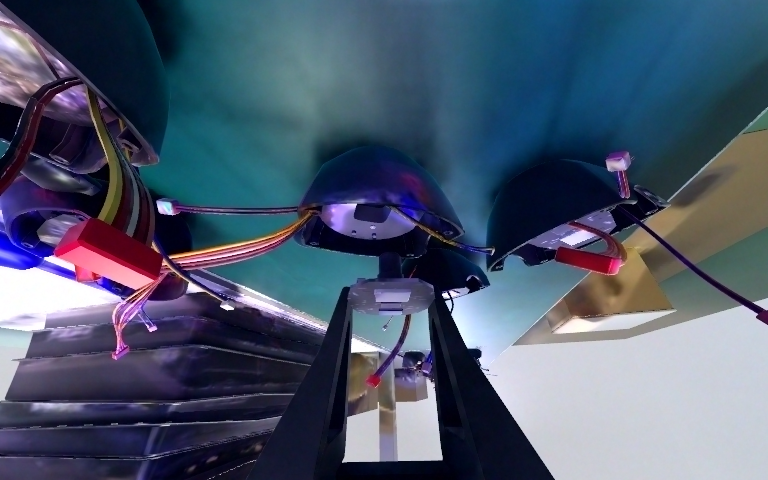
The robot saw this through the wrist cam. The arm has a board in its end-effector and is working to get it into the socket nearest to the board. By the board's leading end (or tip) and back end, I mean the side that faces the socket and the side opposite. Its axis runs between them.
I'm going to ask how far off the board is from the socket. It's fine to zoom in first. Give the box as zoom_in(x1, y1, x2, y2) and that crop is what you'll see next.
zoom_in(320, 160, 490, 330)
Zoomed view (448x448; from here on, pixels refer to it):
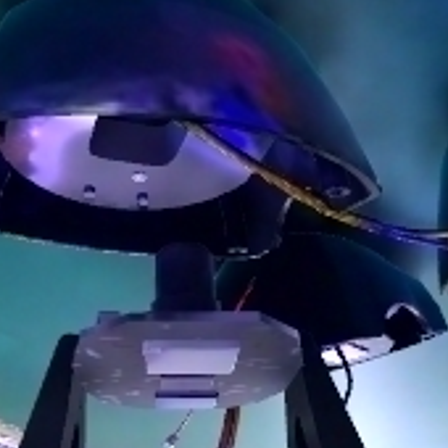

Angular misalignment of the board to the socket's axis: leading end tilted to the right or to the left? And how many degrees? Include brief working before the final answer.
Leading end at (184,252)
20 mm back along its center line: (186,348)
If it were straight, that would be at (187,346)
The difference has a component of 1.3 px to the left
At about 5.3 px/mm, that's 1.3 / 5.3 = 0.2 mm
Its back end leans asin(0.2 / 20) = 1° that way, so its leading end points to the right
Final answer: 1° right

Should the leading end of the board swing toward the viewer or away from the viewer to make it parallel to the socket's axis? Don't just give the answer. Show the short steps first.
Leading end at (184,252)
20 mm back along its center line: (186,348)
If it were straight, that would be at (187,346)
The difference has a component of 2.0 px away from the viewer
At about 1.78 px/mm, that's 2.0 / 1.78 = 1.1 mm
Its back end leans asin(1.1 / 20) = 3° that way, so its leading end points toward the viewer
Final answer: Away
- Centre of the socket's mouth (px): (138,136)
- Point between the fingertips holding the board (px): (184,342)
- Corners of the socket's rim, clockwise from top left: (101,98), (196,115), (169,168), (84,156)
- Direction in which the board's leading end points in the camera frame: [-0.01, -0.88, 0.47]
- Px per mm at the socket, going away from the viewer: 2.7
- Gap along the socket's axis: 30.1 mm
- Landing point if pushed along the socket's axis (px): (179,134)
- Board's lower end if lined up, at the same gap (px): (137,253)
